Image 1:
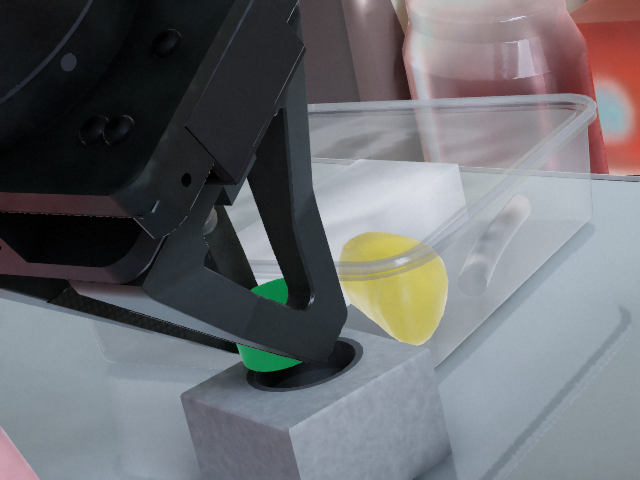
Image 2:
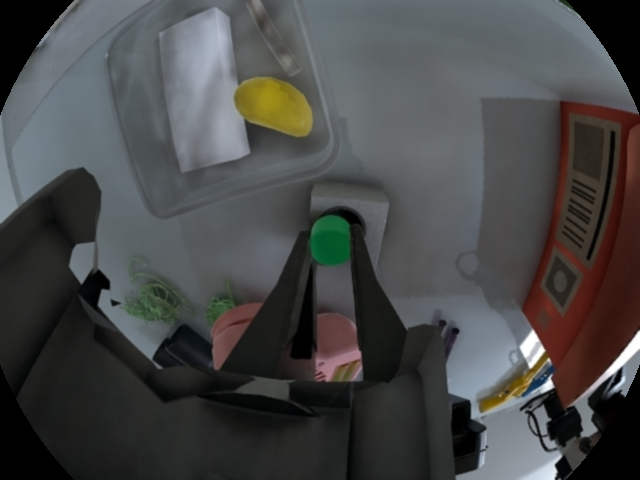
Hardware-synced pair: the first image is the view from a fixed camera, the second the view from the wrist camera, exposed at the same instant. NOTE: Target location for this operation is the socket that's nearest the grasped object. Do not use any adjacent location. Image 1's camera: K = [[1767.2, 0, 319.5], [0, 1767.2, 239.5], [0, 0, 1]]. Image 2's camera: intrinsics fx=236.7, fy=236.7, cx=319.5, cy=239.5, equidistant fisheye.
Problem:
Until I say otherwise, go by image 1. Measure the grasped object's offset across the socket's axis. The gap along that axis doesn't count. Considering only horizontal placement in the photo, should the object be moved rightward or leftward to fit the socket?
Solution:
It should be moved rightward.
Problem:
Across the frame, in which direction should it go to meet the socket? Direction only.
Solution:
right
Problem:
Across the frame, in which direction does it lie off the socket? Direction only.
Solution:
left
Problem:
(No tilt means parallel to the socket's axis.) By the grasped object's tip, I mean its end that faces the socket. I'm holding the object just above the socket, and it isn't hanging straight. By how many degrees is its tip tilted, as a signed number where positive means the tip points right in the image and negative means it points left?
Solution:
5°
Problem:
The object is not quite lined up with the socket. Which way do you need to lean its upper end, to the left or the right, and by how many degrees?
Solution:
To the right, 5°
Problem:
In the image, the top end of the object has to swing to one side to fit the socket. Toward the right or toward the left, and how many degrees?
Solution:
Toward the right, 5°
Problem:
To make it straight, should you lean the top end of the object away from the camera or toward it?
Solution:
away
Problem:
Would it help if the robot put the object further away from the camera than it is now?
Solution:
No
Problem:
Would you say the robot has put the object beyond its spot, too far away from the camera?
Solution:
Yes
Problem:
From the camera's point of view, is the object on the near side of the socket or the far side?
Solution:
The far side.
